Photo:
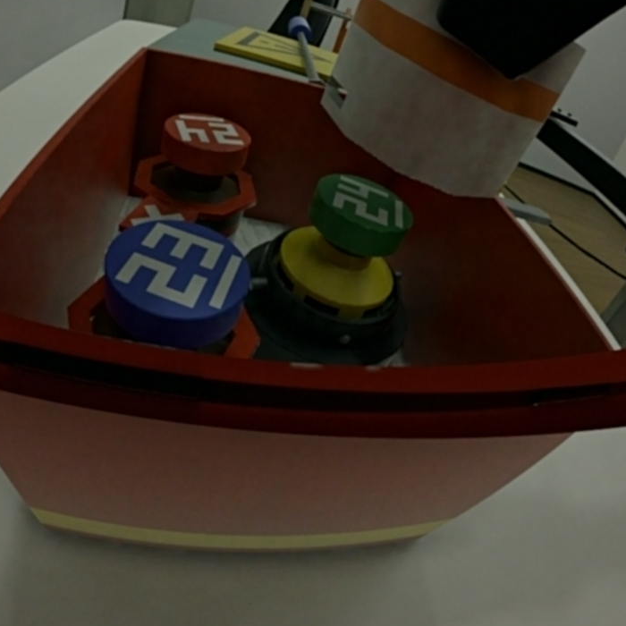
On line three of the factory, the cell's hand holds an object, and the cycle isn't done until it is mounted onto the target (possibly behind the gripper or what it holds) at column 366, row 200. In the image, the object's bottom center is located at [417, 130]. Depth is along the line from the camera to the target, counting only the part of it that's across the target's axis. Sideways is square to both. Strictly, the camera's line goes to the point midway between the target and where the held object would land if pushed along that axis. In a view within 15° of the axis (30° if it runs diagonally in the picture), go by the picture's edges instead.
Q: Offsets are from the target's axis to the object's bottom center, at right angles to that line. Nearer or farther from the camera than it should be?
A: farther
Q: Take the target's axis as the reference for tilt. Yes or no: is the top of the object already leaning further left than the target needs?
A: no
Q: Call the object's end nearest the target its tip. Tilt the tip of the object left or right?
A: Right
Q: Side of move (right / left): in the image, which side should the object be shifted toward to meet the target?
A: Left
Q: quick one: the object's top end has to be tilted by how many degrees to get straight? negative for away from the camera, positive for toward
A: -7°
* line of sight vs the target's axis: 65°
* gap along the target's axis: 26 mm
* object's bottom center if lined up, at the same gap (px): [397, 127]
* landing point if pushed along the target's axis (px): [385, 200]
